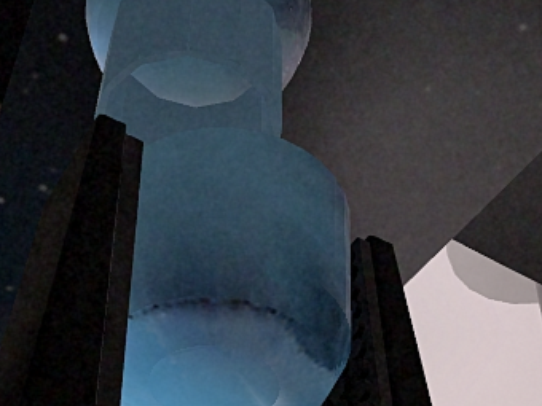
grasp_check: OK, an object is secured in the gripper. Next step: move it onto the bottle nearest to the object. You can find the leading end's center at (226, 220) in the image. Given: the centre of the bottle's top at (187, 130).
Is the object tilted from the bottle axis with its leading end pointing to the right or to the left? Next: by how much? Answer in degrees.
1° right

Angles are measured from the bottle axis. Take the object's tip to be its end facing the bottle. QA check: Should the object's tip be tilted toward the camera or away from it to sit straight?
The tip should be tilted 5° away from the camera.

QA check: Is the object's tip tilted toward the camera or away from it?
The tip is tilted 5° toward the camera.

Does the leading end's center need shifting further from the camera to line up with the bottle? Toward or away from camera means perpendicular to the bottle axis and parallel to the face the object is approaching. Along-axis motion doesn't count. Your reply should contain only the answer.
yes

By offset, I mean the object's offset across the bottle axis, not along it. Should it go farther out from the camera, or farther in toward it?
Farther out from the camera, 2.3 mm.

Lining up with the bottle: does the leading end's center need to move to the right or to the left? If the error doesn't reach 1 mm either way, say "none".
left
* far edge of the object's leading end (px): (219, 301)
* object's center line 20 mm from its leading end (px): (219, 318)
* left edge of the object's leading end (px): (103, 210)
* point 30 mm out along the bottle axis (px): (176, 242)
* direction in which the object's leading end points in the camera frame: [0.04, -0.72, 0.69]
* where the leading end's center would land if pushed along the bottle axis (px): (232, 123)
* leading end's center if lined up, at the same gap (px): (177, 228)
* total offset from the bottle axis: 8.0 mm
